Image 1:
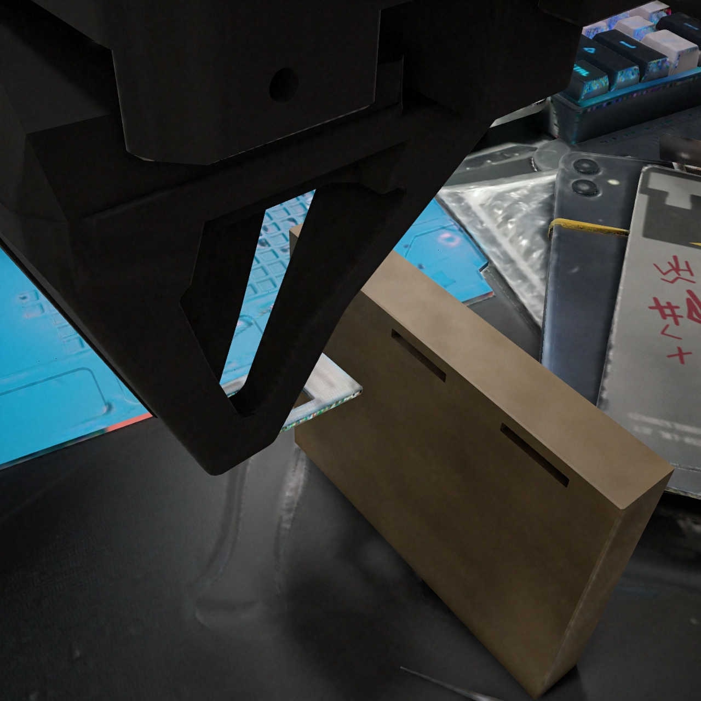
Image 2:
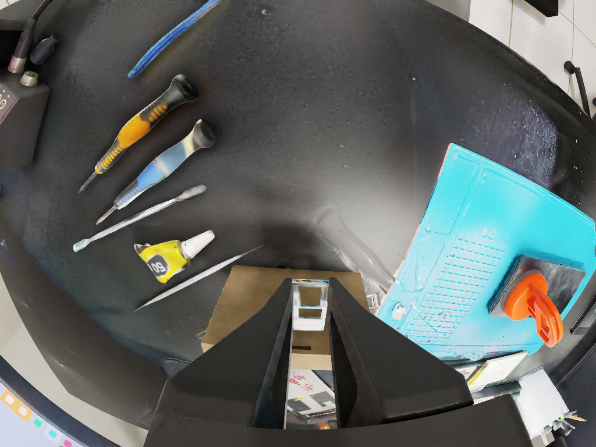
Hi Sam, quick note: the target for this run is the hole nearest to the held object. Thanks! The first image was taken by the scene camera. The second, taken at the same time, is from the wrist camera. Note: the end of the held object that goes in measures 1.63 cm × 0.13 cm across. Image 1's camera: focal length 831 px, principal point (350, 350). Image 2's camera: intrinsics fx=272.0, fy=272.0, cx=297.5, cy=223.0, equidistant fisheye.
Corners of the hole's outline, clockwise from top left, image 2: (279, 344), (310, 346), (310, 350), (279, 348)
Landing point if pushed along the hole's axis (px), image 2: (306, 348)
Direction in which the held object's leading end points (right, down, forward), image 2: [-0.02, 0.82, 0.57]
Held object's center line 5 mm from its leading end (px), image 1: (321, 376)
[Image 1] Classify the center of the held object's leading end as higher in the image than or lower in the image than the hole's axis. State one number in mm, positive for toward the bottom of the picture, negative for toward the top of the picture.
-5.5
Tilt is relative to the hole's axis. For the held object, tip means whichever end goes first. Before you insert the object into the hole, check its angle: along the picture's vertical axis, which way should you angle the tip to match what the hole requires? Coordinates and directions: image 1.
Up
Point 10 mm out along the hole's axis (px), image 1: (382, 374)
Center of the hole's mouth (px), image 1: (417, 354)
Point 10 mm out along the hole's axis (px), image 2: (295, 336)
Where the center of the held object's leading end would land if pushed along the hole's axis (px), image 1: (399, 336)
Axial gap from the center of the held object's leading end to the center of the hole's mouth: 16.5 mm
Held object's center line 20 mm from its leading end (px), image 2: (310, 306)
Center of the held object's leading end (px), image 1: (339, 368)
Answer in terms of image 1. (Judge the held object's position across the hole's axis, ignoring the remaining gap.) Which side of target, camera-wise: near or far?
Far.
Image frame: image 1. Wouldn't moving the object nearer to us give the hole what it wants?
Yes
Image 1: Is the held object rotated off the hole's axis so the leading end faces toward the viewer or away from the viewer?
Away
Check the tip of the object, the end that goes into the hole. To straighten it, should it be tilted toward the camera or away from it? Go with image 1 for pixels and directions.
Toward the camera
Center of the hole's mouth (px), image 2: (295, 347)
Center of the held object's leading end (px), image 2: (308, 329)
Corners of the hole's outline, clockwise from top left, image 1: (391, 327), (446, 374), (445, 383), (391, 336)
